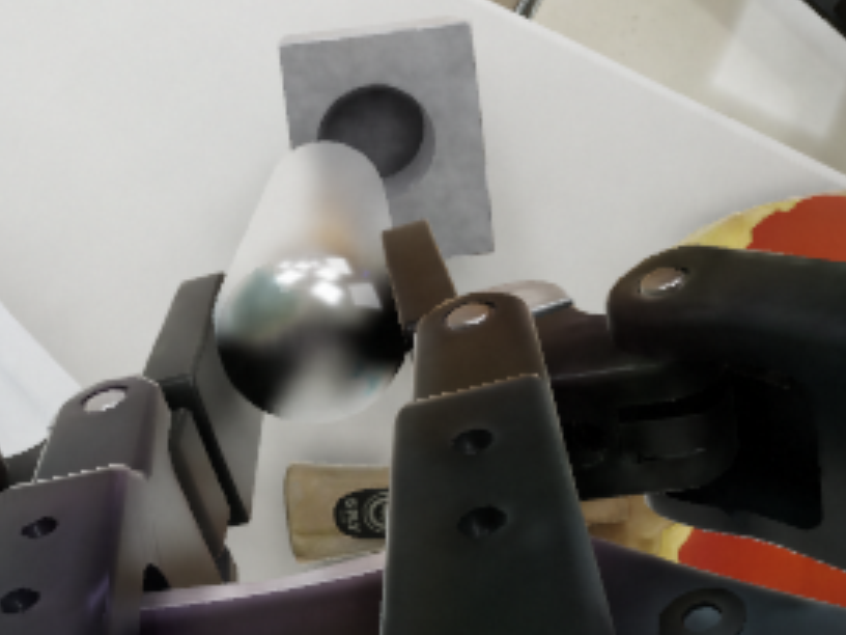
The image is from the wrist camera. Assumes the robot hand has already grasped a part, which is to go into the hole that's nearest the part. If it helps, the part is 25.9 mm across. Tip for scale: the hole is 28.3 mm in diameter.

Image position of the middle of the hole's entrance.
(376, 143)

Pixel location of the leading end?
(325, 197)

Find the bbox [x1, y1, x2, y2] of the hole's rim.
[316, 84, 435, 200]

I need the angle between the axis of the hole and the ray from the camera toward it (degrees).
10 deg

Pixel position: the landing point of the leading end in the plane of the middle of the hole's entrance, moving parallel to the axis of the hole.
(325, 181)

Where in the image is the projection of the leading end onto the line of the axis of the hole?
(380, 156)

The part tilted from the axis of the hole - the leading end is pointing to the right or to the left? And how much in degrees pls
Right, 2 deg

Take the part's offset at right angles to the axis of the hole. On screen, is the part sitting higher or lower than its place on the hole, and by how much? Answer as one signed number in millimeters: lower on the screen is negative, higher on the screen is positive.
-9.3 mm

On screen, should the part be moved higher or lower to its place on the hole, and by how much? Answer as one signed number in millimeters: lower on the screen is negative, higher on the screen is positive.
+9.3 mm

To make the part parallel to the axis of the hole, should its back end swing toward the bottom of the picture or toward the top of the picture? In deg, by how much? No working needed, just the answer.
Down, 1 deg

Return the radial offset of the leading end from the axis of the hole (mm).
15.3 mm
